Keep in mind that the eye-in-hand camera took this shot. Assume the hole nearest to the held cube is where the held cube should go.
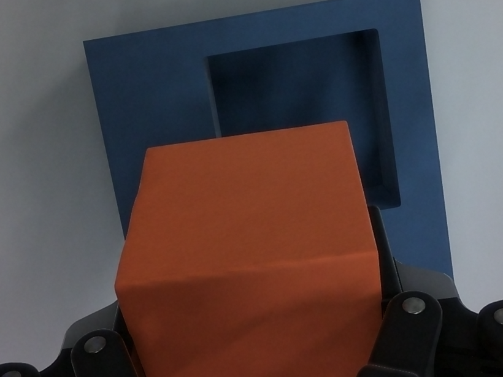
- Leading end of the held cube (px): (261, 216)
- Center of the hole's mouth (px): (304, 133)
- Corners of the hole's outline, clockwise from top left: (201, 57), (377, 27), (401, 206), (233, 234)
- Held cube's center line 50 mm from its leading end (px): (265, 334)
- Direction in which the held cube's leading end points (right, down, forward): [-0.03, -0.53, 0.85]
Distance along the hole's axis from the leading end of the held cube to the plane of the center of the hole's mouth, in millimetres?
Unclear when looking along the axis: roughly 6 to 32 mm. A side view would help.
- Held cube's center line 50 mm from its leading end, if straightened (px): (267, 271)
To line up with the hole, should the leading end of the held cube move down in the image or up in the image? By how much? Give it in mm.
Up, 22 mm
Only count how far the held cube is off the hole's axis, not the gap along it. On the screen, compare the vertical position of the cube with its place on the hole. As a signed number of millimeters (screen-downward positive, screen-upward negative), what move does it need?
-22 mm
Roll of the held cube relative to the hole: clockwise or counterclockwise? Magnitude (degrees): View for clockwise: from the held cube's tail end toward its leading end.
0 deg
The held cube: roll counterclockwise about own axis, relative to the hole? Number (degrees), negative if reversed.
0
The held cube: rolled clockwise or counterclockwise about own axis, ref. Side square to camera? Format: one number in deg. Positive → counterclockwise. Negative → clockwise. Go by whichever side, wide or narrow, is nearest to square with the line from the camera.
7
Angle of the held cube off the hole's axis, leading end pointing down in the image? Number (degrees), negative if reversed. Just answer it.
-21
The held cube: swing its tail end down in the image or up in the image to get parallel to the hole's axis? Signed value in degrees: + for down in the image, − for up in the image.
-21
